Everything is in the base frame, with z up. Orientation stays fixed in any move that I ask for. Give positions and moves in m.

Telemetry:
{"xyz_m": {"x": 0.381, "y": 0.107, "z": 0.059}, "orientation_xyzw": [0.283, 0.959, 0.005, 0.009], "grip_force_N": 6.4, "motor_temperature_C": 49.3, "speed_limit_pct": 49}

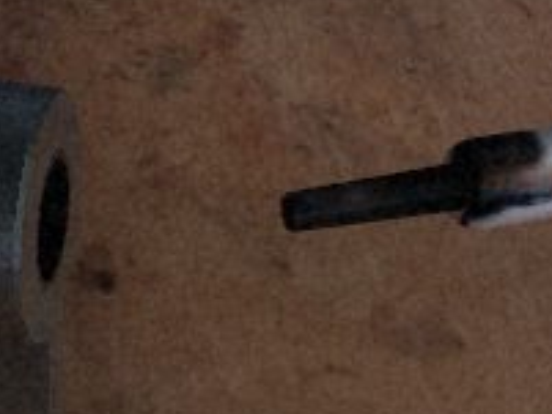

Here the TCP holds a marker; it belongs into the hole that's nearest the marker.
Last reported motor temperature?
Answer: 49.3 C
